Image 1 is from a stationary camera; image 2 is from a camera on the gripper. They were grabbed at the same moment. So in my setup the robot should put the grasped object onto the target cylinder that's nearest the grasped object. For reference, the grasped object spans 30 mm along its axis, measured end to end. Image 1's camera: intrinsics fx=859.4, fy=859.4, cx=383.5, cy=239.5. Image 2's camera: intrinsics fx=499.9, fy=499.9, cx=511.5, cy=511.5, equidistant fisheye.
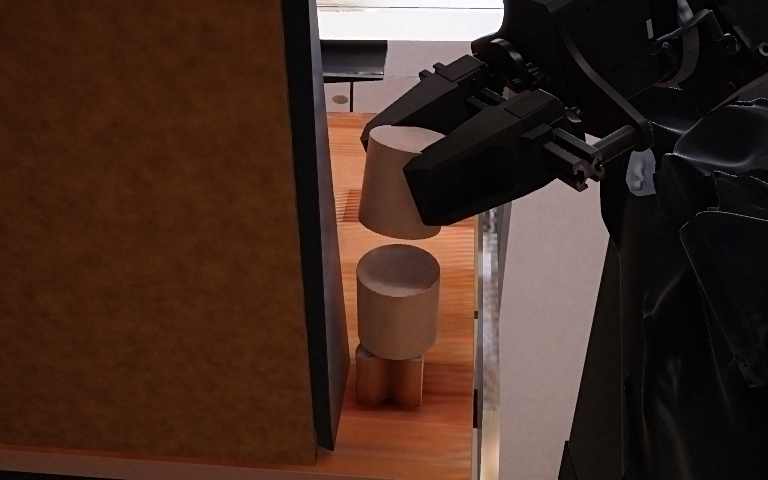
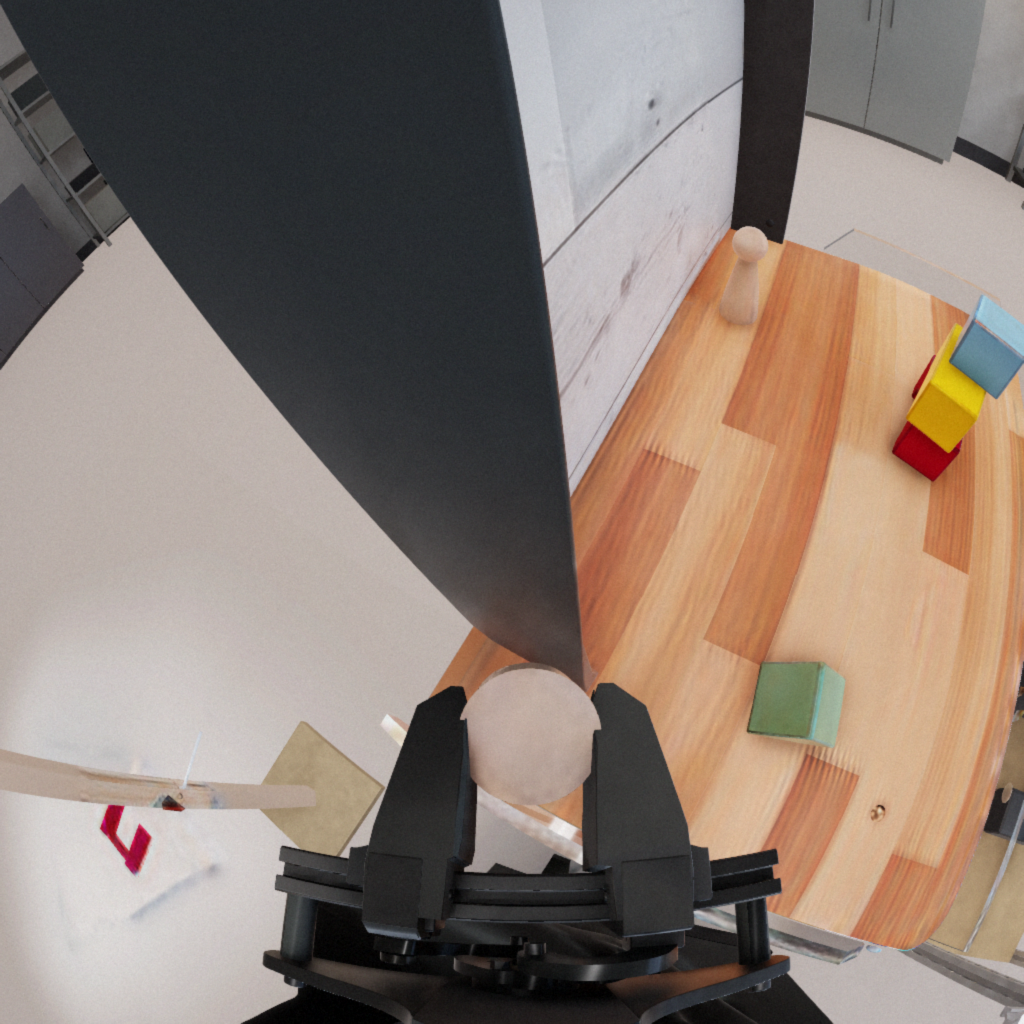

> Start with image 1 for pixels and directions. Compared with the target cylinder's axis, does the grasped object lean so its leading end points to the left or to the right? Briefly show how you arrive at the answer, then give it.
Leading end at [399, 222]
20 mm back along its center line: [408, 167]
If it were straight, that would be at [400, 172]
The difference has a component of 8.2 px to the right
At about 3.04 px/mm, that's 8.2 / 3.04 = 2.7 mm
Its tail end leans asin(2.7 / 20) = 8° that way, so its leading end points to the left
So: left

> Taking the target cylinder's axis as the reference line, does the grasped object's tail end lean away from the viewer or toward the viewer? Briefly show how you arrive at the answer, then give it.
Leading end at [399, 222]
20 mm back along its center line: [408, 167]
If it were straight, that would be at [400, 172]
The difference has a component of 7.2 px away from the viewer
At about 1.63 px/mm, that's 7.2 / 1.63 = 4.4 mm
Its tail end leans asin(4.4 / 20) = 13° that way, so its leading end points toward the viewer
So: away

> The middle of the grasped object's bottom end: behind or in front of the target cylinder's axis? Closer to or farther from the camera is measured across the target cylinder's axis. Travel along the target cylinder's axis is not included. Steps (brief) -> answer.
Leading end at [399, 222], target cylinder at [398, 268]
Gap along the axis ≈ 16.0 mm
Pushed straight on, it lands at [398, 258]
Its miss has a component of 10.0 px away from the viewer
Scale that way ≈ 1.78 px/mm
Offset = 10.0 / 1.78 = 5.6 mm
So: behind

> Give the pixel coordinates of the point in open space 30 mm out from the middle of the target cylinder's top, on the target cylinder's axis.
[399, 197]

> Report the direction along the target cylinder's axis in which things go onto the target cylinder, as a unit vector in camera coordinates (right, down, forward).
[0.00, 0.80, 0.60]

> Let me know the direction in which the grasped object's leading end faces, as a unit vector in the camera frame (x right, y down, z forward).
[-0.14, 0.90, 0.41]

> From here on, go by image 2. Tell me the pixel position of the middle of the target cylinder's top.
[520, 712]

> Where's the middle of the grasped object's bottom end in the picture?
[529, 717]

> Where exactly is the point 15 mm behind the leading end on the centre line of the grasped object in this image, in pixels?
[529, 726]

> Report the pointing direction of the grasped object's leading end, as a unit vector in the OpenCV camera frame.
[0.03, 0.26, 0.97]

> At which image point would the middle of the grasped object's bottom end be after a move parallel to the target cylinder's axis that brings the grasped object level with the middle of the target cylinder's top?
[537, 720]

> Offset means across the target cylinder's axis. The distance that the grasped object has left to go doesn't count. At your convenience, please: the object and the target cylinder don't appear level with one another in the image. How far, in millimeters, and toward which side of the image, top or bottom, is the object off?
Toward the bottom, 2.7 mm

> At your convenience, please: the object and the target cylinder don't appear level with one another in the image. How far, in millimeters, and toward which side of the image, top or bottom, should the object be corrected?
Toward the top, 2.7 mm
